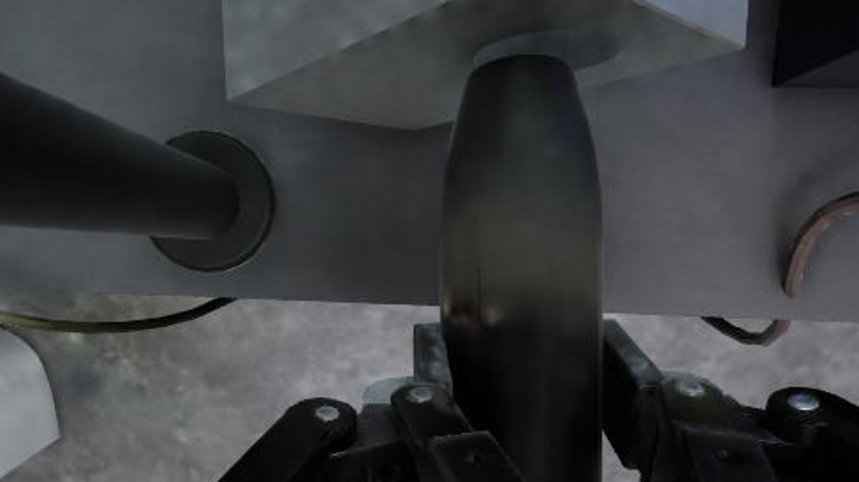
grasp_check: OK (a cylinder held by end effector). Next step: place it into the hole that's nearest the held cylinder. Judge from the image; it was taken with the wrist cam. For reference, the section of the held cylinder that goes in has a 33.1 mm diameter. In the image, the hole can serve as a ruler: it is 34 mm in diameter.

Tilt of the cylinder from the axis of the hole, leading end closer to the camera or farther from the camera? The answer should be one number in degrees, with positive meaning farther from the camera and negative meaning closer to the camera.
5.0
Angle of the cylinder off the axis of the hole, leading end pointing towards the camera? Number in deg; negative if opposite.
-5.0
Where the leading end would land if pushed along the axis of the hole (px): [518, 57]
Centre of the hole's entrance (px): [546, 55]
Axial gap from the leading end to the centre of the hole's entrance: 3.2 mm
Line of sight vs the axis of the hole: 74.1°
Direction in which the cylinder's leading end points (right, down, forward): [-0.02, -1.00, -0.07]
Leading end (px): [518, 71]
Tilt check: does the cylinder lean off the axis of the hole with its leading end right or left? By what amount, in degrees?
Left, 1.4°
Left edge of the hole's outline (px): [473, 61]
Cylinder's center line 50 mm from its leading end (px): [519, 281]
